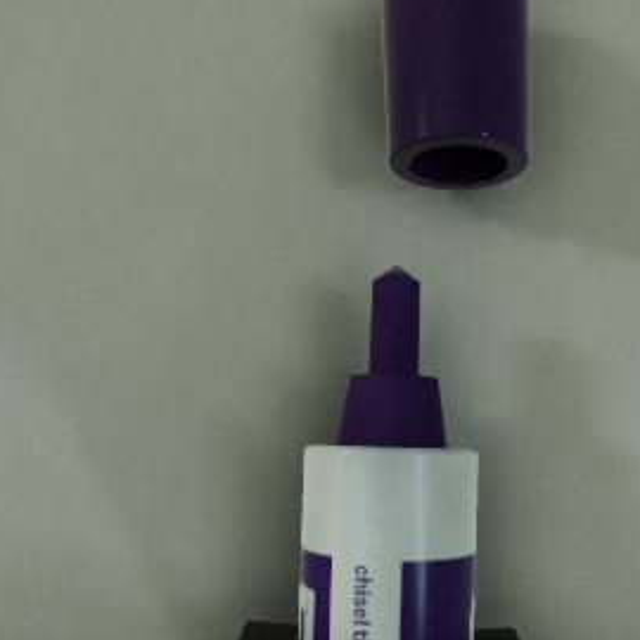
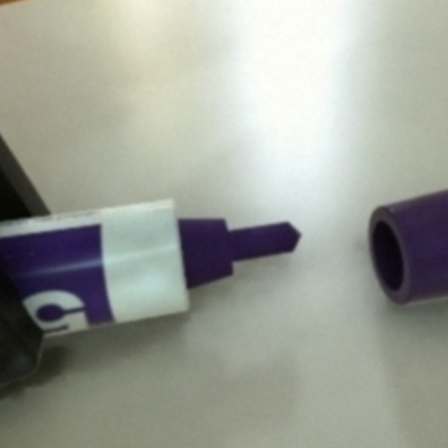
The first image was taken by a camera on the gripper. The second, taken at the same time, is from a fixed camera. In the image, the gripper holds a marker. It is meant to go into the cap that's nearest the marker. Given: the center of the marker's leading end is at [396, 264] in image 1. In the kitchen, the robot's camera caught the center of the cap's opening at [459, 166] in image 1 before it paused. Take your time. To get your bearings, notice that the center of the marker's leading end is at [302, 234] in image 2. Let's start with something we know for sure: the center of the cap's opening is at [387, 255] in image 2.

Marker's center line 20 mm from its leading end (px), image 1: [391, 459]
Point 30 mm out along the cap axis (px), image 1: [461, 439]
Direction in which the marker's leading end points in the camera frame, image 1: [0.03, -0.92, 0.38]
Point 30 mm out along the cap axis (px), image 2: [195, 294]
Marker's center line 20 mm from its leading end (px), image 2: [175, 255]
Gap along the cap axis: 12.0 mm
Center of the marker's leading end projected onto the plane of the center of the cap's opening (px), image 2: [370, 222]
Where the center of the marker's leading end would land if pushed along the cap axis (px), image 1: [398, 158]
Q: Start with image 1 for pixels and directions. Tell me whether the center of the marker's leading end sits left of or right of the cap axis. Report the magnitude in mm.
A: 6.7 mm left
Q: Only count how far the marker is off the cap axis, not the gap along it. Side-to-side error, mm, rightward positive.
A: -6.7 mm
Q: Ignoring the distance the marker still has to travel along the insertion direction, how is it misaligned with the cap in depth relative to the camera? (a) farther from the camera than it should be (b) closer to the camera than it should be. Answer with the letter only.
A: b
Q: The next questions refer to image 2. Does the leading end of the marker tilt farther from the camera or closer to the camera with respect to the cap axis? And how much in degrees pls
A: 0 degrees
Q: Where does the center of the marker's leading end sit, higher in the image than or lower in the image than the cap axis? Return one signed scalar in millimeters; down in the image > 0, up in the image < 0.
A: -5.8
